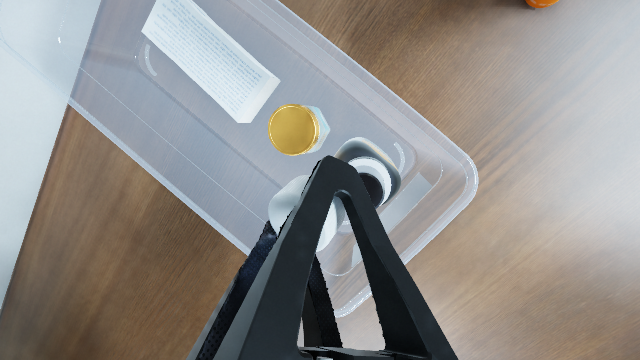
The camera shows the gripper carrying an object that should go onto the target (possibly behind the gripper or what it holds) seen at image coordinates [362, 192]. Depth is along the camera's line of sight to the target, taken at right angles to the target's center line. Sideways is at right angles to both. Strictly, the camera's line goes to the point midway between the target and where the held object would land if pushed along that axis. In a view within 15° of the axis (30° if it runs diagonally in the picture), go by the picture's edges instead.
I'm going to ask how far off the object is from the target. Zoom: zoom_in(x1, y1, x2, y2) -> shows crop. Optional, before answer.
zoom_in(200, 100, 400, 300)
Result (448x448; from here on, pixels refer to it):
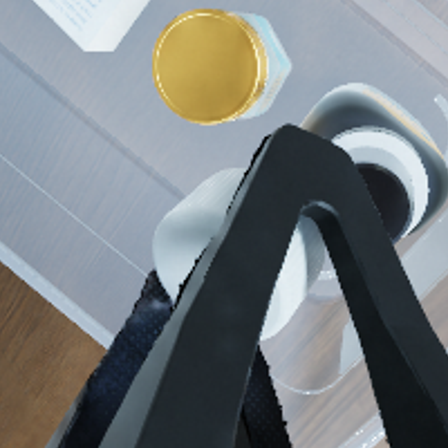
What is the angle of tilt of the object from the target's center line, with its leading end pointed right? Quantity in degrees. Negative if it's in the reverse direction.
8
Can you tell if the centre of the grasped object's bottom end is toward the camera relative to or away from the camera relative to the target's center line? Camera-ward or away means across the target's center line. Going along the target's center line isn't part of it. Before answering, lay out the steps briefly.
Leading end at (257, 233), target at (363, 206)
Gap along the axis ≈ 17.2 mm
Pushed straight on, it lands at (274, 211)
Its miss has a component of 42.8 px away from the camera
Scale that way ≈ 4.18 px/mm
Offset = 42.8 / 4.18 = 10.2 mm
So: away
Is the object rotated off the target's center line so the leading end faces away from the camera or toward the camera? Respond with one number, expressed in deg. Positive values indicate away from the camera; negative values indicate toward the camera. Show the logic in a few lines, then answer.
Leading end at (257, 233)
10 mm back along its center line: (232, 261)
If it were straight, that would be at (245, 249)
The difference has a component of 18.0 px away from the camera
At about 4.88 px/mm, that's 18.0 / 4.88 = 3.7 mm
Its rear end leans asin(3.7 / 10) = 22° that way, so its leading end points toward the camera
So: -22
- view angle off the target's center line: 15°
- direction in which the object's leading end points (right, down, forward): [0.46, -0.46, 0.76]
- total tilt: 23°
